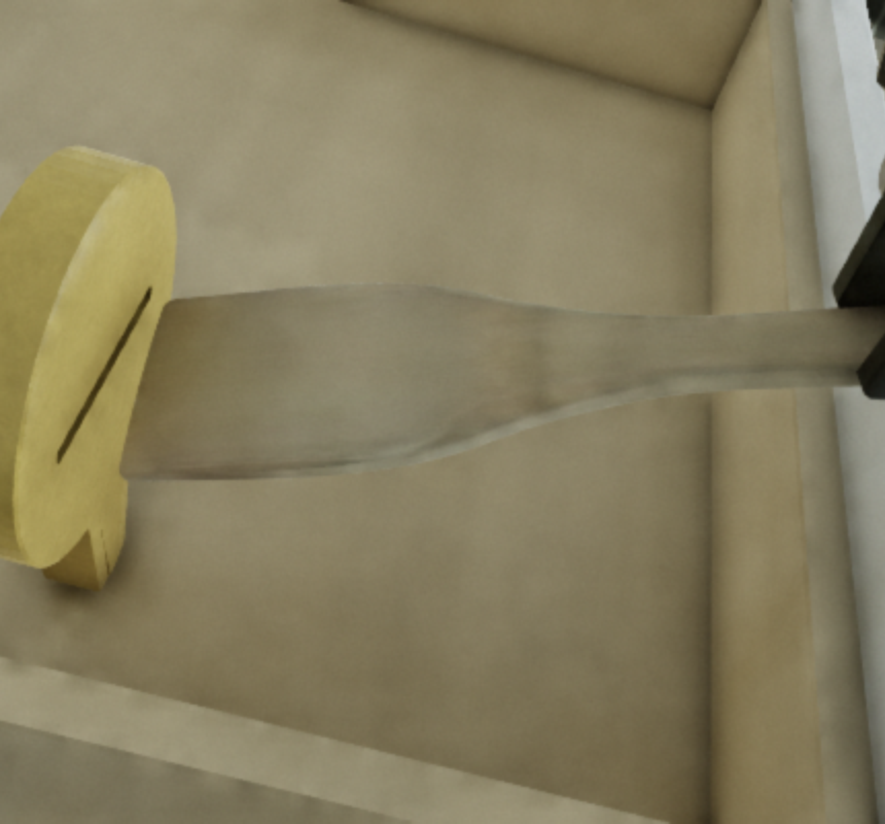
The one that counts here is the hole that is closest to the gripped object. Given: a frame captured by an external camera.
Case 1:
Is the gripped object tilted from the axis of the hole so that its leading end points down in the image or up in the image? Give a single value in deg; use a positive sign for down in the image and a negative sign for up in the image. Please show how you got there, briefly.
Leading end at [139, 385]
50 mm back along its center line: [339, 374]
If it were straight, that would be at [335, 438]
The difference has a component of 62.4 px up in the image
At about 4.05 px/mm, that's 62.4 / 4.05 = 15.4 mm
Its tail end leans asin(15.4 / 50) = 18° that way, so its leading end points down in the image
Answer: +18

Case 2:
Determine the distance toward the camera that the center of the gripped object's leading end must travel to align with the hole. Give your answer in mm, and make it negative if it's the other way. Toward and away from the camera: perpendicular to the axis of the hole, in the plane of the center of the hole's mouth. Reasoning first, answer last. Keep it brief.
Leading end at [139, 385], hole at [107, 368]
Gap along the axis ≈ 9.8 mm
Pushed straight in, it lands at [100, 374]
Its miss has a component of 5.0 px toward the camera
Scale that way ≈ 1.1 px/mm
Offset = 5.0 / 1.1 = 4.5 mm
Answer: -4.5

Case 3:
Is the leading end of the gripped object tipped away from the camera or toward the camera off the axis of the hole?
Away

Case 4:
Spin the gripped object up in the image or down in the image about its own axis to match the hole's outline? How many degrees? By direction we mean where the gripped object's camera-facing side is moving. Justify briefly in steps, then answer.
Across its leading end, its midline runs from [115, 472] to [160, 308]
Matched to the hole, that would run from [114, 470] to [161, 311]
So it's rolled about 2° down in the image
Answer: 2 deg up

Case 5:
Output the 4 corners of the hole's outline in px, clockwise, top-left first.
[151, 282], [151, 296], [57, 467], [56, 454]

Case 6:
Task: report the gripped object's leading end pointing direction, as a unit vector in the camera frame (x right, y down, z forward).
[-1.00, 0.05, 0.06]

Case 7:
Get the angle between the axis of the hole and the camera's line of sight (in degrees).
75
